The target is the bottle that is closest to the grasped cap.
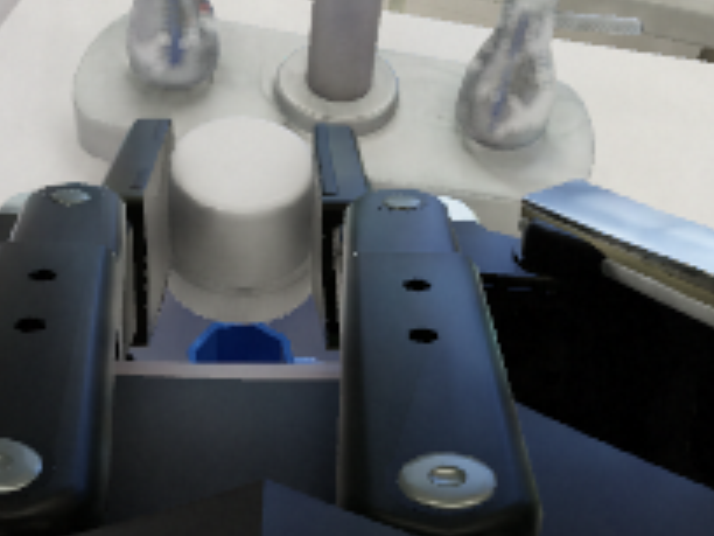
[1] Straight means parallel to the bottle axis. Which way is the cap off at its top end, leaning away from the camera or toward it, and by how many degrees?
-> Away from the camera, 3°
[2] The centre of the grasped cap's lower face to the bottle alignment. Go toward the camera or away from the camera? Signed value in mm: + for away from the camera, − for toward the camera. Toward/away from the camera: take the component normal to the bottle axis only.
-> -0.7
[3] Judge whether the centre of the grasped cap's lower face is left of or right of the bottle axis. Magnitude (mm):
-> 0.3 mm left
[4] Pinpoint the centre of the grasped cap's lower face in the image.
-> [240, 263]
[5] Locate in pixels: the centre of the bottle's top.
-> [241, 360]
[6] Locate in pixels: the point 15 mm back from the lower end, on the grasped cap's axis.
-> [241, 198]
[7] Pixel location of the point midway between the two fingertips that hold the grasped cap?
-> [244, 187]
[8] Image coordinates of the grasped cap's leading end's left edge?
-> [161, 261]
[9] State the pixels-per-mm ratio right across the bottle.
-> 5.5
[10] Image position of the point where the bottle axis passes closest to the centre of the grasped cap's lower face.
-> [242, 267]
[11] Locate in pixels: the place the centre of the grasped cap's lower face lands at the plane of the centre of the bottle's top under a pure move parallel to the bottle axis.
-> [239, 357]
